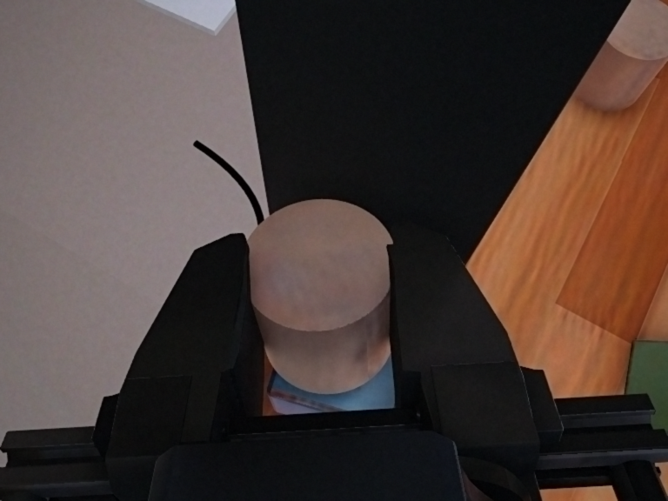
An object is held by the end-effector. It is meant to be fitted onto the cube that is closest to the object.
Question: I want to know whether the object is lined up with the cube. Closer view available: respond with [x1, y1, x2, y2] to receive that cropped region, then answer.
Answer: [170, 180, 480, 490]
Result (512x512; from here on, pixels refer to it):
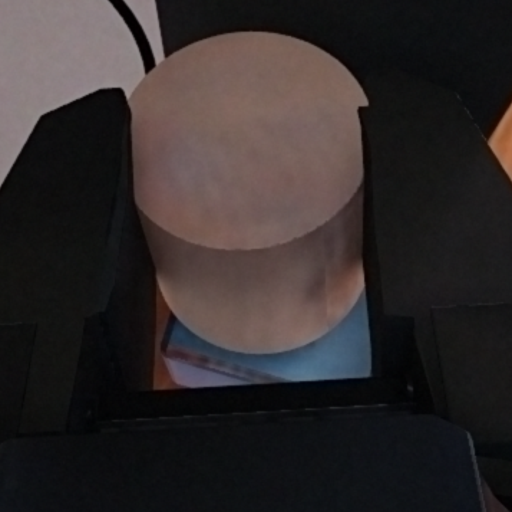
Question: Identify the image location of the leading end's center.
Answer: (262, 251)
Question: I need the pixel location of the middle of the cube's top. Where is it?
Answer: (290, 279)
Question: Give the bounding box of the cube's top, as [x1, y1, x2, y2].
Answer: [155, 154, 418, 416]
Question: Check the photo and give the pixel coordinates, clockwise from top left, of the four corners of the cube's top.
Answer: (218, 154), (418, 209), (370, 416), (155, 353)
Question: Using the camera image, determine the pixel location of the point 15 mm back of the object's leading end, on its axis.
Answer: (254, 197)
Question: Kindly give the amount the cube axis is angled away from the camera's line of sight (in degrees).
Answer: 13.4
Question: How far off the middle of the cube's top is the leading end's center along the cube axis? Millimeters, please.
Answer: Hard to tell from nearly end-on: probably 4 to 20 mm. A look from the side would settle it.
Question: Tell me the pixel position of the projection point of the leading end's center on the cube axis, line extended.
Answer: (293, 268)
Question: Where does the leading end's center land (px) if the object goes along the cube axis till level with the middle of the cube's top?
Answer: (261, 263)
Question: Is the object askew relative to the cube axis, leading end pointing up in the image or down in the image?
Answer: down
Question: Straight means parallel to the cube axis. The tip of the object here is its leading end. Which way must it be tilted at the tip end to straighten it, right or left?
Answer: left
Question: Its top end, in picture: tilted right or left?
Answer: left
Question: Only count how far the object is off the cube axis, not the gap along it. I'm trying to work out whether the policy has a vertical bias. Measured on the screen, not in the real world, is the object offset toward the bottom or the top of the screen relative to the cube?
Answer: Top
